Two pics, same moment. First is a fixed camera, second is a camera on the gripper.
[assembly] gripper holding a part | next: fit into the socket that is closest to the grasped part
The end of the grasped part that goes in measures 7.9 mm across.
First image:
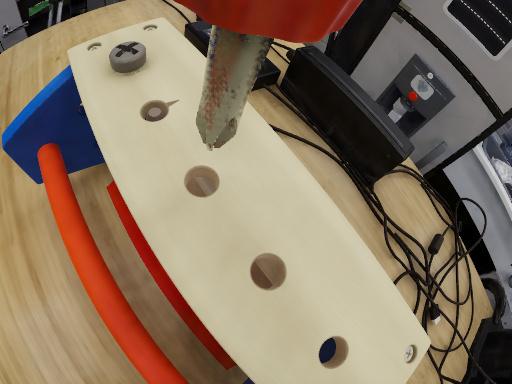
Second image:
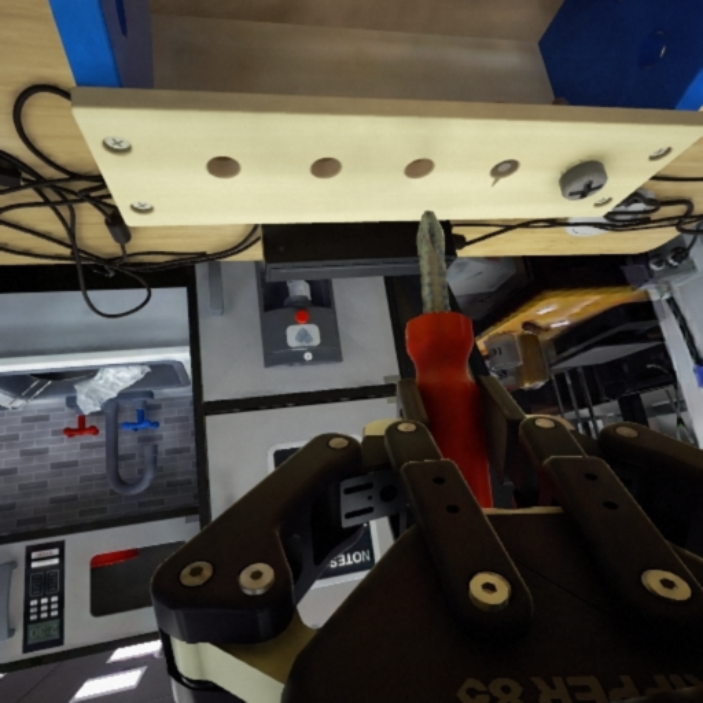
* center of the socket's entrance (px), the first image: (201, 180)
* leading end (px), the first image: (211, 144)
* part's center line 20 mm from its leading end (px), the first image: (221, 108)
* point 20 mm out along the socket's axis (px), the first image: (205, 150)
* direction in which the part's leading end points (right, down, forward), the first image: [-0.27, 0.25, 0.93]
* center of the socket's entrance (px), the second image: (419, 169)
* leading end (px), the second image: (428, 213)
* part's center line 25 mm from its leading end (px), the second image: (432, 264)
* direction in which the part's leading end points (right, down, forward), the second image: [-0.01, -0.93, 0.37]
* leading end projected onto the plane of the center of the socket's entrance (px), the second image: (419, 174)
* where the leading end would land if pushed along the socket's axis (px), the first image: (207, 173)
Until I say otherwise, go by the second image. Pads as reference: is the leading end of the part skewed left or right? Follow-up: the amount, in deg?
0.6° right
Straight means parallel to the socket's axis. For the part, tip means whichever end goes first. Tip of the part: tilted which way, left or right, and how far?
5.5° to the right
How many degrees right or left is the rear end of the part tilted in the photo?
5.5° left.
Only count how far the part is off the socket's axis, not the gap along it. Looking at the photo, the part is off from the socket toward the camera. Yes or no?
No
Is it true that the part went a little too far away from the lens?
Yes
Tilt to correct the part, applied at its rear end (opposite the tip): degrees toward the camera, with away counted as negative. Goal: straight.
-7.8°
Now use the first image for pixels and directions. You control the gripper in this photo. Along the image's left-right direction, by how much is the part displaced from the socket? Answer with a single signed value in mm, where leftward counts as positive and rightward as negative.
-1.7 mm
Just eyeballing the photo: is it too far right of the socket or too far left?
It's too far right.
